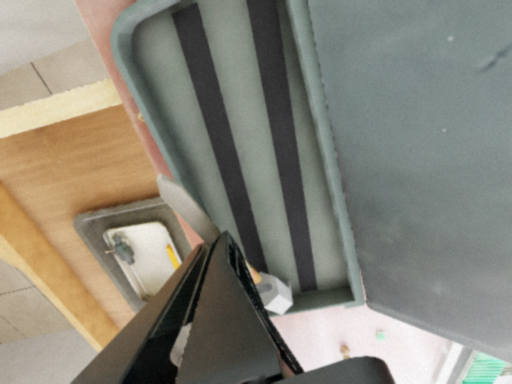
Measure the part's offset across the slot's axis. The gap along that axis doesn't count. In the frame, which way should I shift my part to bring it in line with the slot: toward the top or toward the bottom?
bottom

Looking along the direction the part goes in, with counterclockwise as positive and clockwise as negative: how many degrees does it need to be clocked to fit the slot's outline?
-7°

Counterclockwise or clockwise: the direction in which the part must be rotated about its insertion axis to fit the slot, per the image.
clockwise

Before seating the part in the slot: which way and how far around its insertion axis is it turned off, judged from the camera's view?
counterclockwise 7°

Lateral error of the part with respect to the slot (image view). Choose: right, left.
Left

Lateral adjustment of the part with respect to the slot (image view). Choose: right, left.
Right

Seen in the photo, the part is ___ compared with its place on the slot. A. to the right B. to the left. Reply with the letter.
B

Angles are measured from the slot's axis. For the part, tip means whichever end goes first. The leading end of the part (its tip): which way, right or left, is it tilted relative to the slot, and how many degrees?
Right, 4°

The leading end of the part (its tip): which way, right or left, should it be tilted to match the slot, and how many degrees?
Left, 4°

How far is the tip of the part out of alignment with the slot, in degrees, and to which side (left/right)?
4 degrees, right

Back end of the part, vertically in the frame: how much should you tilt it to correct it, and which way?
12°, down

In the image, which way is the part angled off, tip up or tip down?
Tip down

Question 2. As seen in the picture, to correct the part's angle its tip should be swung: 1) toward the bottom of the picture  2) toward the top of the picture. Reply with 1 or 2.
2
